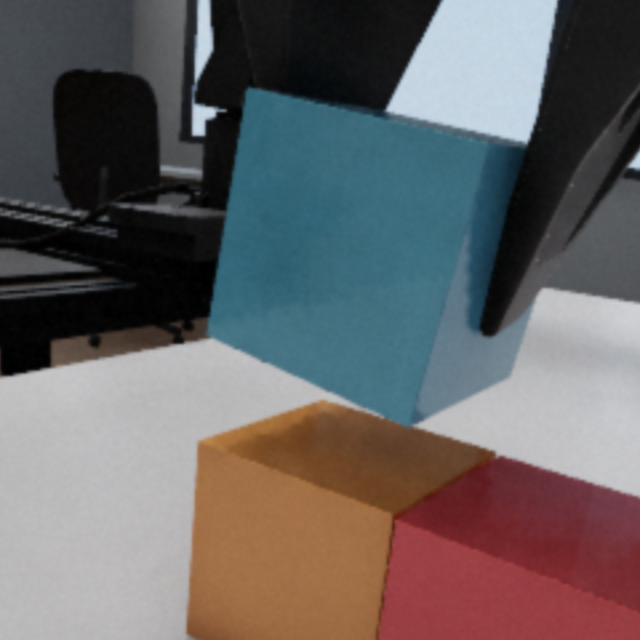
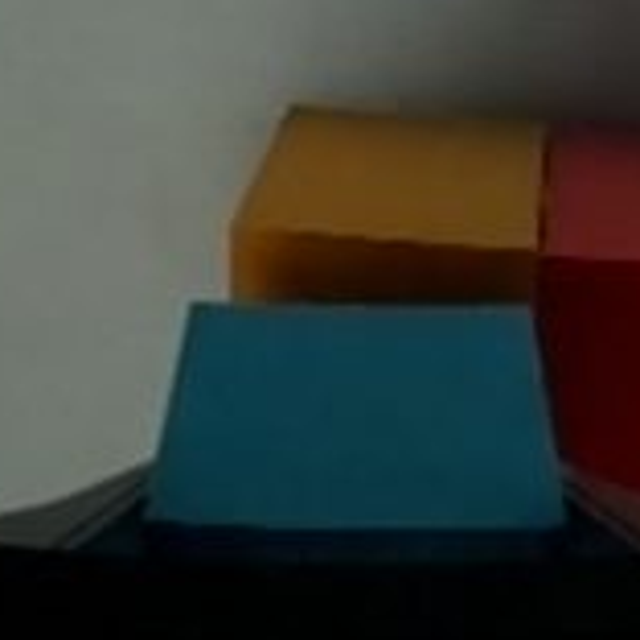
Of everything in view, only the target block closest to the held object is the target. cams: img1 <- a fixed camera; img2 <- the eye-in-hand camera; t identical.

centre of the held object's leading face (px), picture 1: (363, 358)
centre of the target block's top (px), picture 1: (351, 445)
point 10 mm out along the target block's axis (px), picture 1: (358, 393)
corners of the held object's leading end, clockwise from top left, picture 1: (205, 335), (333, 309), (510, 378), (408, 429)
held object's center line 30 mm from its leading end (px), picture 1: (407, 185)
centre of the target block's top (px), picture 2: (375, 363)
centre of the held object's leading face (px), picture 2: (357, 434)
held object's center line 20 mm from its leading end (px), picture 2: (354, 540)
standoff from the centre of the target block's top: 17 mm
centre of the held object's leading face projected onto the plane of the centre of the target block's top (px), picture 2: (376, 362)
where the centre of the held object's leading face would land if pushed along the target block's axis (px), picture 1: (352, 445)

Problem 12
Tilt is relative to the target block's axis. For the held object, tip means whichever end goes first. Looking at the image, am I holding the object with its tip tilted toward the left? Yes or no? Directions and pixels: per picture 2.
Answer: Yes

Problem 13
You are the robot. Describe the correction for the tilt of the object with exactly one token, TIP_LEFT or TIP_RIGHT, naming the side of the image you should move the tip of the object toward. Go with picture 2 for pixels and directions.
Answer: TIP_RIGHT

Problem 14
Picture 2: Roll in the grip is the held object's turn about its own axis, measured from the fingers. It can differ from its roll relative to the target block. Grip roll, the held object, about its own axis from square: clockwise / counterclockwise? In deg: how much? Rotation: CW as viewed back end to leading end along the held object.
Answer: 0°
